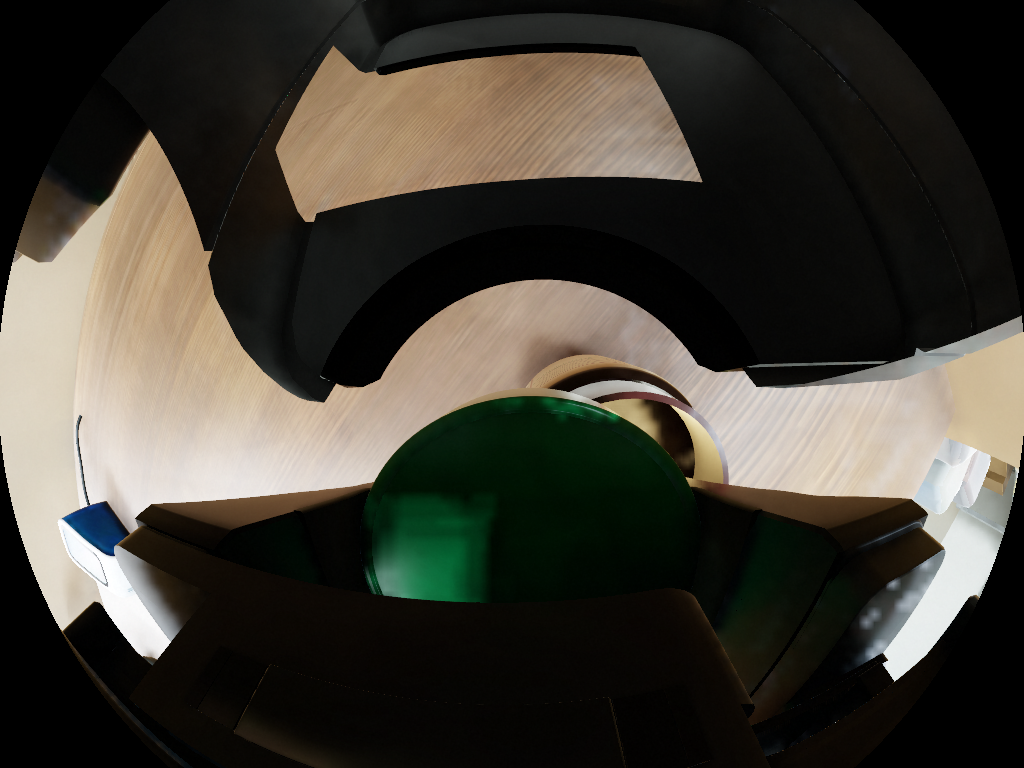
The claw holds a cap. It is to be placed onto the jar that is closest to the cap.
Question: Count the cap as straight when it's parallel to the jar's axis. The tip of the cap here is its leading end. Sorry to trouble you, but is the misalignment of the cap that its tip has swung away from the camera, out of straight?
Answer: Yes
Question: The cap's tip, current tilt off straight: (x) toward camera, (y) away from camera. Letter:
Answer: y
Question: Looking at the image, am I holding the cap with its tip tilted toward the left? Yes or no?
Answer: Yes
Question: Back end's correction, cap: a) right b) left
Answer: b
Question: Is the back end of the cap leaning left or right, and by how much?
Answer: Right, 2°
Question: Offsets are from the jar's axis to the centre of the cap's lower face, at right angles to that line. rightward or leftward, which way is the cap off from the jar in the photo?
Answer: leftward
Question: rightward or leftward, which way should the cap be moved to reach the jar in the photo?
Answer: rightward
